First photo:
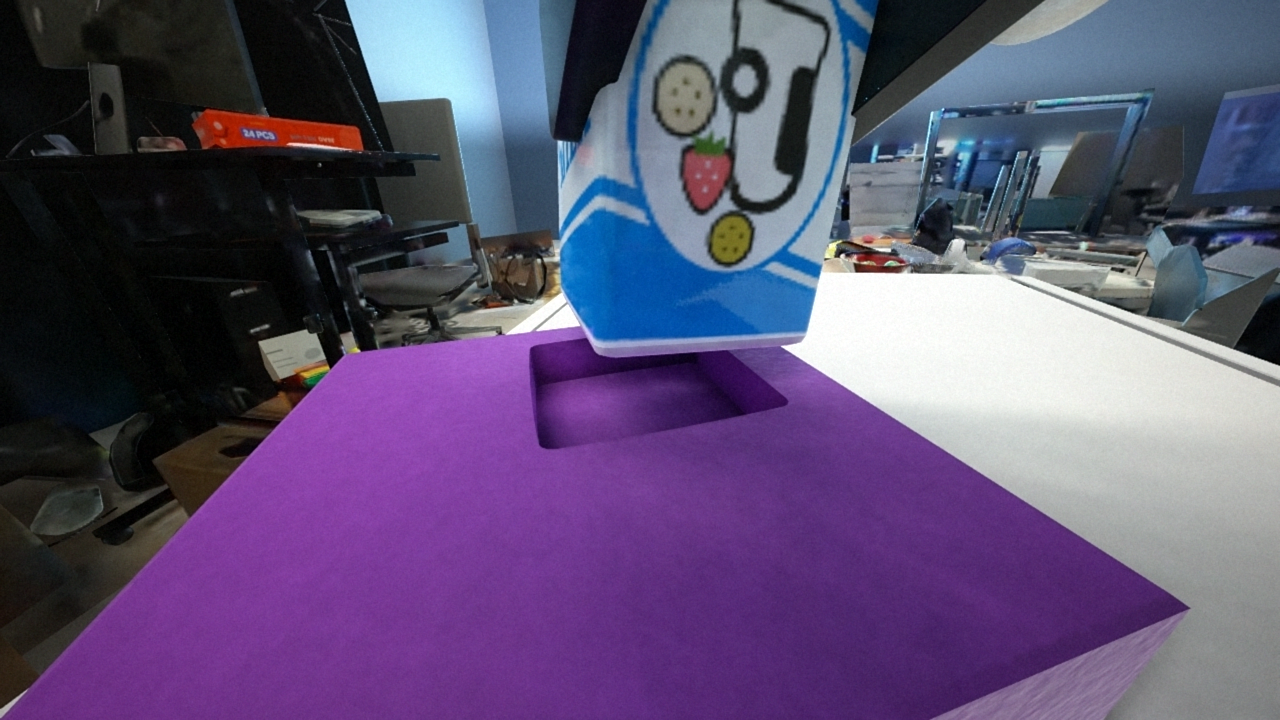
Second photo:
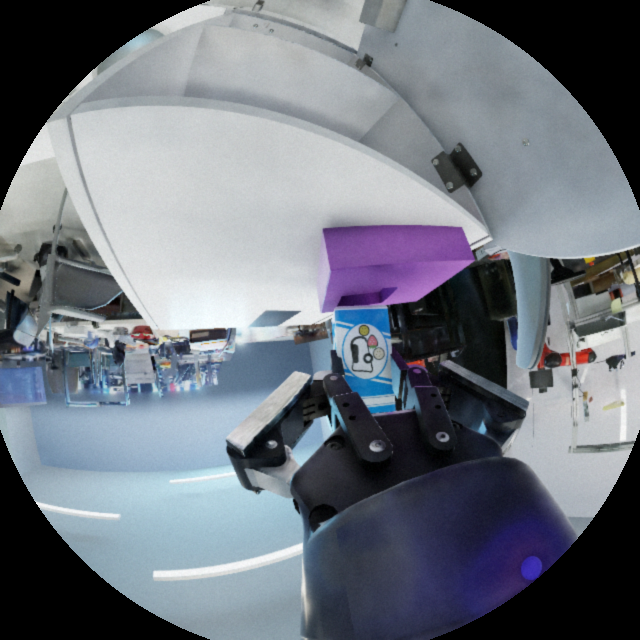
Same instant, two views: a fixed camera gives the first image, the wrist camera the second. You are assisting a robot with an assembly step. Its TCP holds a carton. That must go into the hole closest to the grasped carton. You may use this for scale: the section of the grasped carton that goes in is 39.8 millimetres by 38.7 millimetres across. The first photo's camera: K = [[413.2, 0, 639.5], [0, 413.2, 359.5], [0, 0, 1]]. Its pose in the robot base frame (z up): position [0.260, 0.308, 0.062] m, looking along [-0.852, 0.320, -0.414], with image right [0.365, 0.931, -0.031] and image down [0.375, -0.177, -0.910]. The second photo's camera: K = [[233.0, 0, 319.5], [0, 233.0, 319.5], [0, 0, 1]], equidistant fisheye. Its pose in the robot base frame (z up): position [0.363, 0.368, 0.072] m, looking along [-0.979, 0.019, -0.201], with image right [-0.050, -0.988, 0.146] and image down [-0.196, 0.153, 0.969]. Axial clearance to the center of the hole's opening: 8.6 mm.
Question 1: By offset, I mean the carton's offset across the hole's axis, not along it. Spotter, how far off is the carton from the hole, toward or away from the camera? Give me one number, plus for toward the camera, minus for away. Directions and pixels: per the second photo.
-1.6 mm
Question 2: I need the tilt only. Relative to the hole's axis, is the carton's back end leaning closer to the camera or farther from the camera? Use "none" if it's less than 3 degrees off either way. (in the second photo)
none
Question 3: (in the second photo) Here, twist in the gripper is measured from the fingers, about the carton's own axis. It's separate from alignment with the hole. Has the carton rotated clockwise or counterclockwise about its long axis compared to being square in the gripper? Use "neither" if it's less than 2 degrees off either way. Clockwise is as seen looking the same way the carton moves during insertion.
neither
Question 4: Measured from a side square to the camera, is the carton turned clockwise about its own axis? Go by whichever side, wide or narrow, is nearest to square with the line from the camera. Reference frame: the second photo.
Yes
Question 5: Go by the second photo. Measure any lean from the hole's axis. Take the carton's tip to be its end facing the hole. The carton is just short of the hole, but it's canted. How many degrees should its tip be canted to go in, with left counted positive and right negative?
+5.2°
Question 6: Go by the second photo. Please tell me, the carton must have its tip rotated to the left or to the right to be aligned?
To the left.
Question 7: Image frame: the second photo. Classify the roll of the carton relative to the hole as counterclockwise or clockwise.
Counterclockwise
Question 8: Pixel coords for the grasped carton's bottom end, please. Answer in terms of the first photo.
x=668, y=319
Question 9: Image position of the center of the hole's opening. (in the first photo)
x=638, y=370
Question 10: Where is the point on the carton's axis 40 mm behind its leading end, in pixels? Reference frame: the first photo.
x=688, y=86
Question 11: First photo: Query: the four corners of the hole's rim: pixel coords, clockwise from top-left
x=527, y=345, x=695, y=323, x=796, y=406, x=535, y=454
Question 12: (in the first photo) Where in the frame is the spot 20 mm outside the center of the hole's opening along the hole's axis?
x=634, y=269
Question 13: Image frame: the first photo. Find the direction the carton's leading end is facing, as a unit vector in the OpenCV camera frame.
[-0.06, 0.92, 0.39]
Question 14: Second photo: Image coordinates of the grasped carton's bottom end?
x=357, y=311
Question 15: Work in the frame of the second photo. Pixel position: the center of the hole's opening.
x=365, y=298
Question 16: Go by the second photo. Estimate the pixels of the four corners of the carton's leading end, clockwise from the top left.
x=334, y=306, x=387, y=303, x=374, y=315, x=331, y=318
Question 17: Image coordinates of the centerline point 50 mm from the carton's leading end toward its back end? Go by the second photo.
x=362, y=376
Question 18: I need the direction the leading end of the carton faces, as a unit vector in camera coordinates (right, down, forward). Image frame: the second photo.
[-0.05, -0.98, 0.20]
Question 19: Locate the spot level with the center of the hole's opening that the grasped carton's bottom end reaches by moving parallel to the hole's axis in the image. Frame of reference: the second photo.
x=355, y=301
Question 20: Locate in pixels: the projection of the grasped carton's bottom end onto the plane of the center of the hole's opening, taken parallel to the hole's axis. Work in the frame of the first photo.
x=668, y=357
